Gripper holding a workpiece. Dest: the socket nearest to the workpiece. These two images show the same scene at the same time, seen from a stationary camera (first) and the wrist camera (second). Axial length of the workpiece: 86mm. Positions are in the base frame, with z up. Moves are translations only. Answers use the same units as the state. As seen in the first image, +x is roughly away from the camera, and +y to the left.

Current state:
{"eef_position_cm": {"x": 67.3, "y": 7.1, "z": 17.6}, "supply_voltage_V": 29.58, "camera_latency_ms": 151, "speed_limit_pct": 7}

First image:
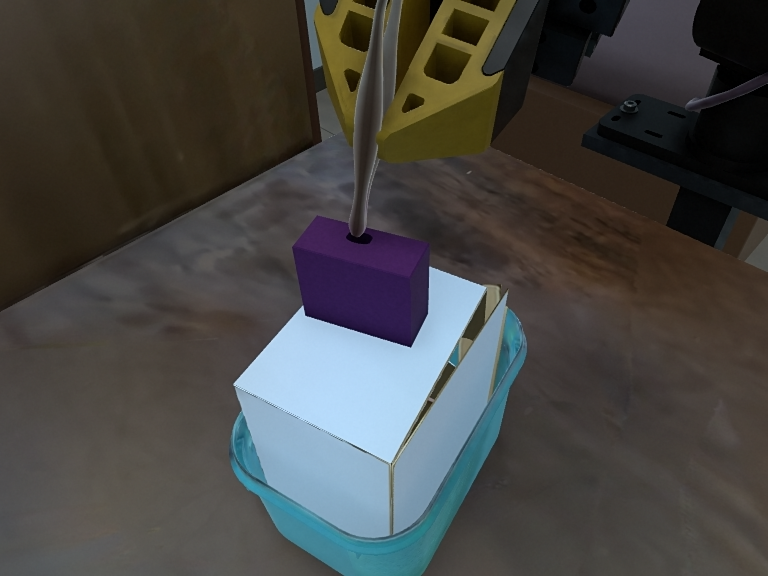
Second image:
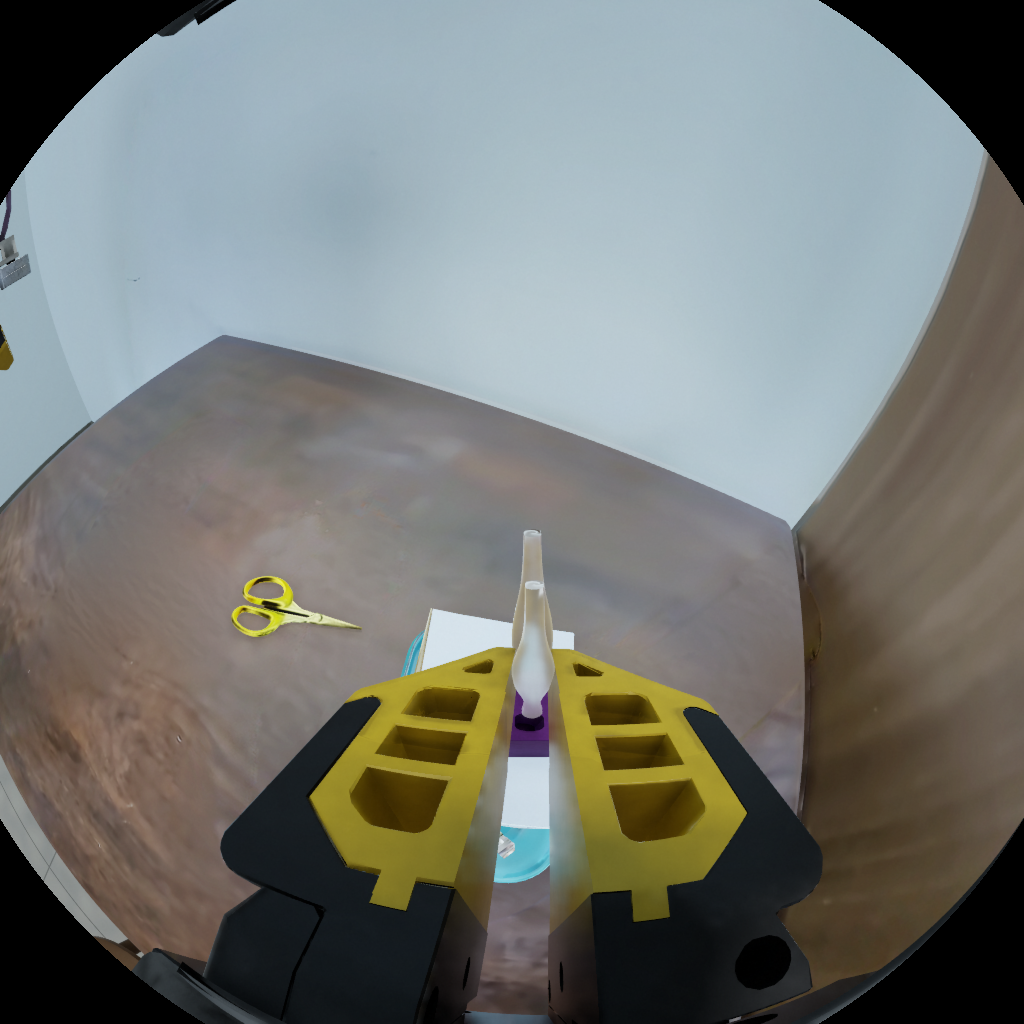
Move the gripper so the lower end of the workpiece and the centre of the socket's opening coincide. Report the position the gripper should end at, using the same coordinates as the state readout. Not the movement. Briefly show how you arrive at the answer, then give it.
Now at {"x": 67.3, "y": 7.1, "z": 17.6}
Move by {"x": 0.1, "y": -0.1, "z": -0.3}
x: 67.3 + 0.1 = 67.4
y: 7.1 - 0.1 = 7.0
z: 17.6 - 0.3 = 17.3
So: {"x": 67.4, "y": 7.0, "z": 17.3}
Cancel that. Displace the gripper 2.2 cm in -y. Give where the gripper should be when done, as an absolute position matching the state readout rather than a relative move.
{"x": 67.3, "y": 4.9, "z": 17.6}
